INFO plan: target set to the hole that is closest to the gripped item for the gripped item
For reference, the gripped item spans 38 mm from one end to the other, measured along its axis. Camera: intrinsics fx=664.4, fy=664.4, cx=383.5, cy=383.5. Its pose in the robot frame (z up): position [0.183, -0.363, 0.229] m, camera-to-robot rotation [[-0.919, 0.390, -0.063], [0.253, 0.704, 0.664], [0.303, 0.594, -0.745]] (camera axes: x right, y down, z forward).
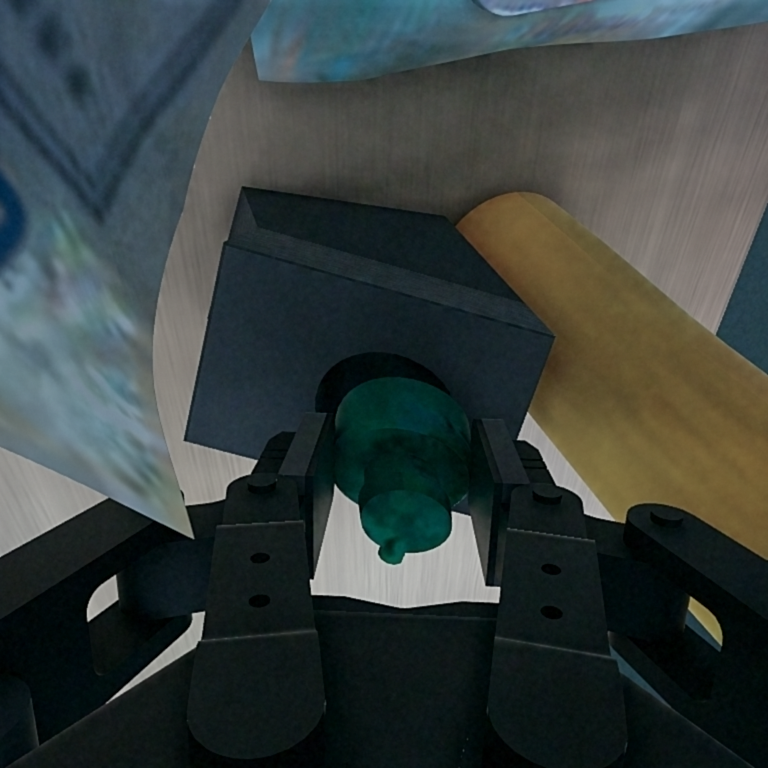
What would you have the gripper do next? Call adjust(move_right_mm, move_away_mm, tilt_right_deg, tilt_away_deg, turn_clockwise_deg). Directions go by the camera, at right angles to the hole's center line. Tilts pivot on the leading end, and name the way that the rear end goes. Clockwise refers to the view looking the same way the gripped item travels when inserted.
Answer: adjust(-4.5, -2.0, -1, -13, 0)
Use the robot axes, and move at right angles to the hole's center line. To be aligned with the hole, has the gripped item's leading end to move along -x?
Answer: No
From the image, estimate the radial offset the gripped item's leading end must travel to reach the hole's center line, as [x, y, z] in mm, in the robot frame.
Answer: [3.4, -2.9, -2.1]
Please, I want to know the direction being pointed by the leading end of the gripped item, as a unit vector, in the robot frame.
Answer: [-0.26, 0.21, -0.94]
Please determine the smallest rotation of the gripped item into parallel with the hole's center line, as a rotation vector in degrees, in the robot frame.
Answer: [12, -3, -4]
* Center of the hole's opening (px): (385,411)
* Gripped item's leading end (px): (402,426)
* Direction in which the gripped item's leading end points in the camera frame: [0.01, -0.52, 0.86]
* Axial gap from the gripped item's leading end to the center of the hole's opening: 0.0058 m
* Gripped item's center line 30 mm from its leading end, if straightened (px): (404,477)
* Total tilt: 13°
